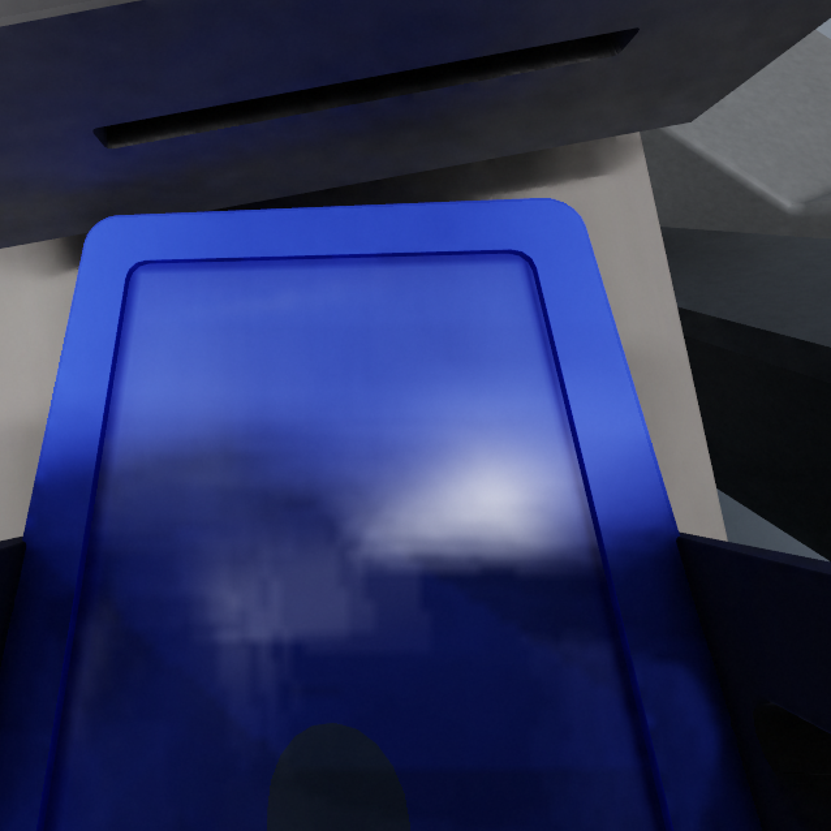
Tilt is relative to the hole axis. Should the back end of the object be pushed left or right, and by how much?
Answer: Right, 9°

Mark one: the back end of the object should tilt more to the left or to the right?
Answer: right

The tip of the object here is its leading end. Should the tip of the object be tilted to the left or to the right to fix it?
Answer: The tip should be tilted to the left.

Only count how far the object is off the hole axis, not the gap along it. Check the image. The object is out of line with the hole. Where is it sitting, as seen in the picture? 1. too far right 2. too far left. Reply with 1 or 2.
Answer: 2

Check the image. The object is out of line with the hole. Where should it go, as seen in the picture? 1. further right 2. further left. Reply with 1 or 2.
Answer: 1

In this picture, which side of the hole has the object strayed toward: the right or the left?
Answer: It has strayed toward the left.

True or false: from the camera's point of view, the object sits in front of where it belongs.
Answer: False

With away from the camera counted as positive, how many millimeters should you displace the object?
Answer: -11 mm

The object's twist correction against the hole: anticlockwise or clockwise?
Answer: The twist correction is clockwise.

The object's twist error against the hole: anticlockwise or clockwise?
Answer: The twist error is anticlockwise.

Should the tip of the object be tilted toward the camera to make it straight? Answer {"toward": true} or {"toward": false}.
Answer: {"toward": true}

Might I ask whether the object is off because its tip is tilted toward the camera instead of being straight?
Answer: No
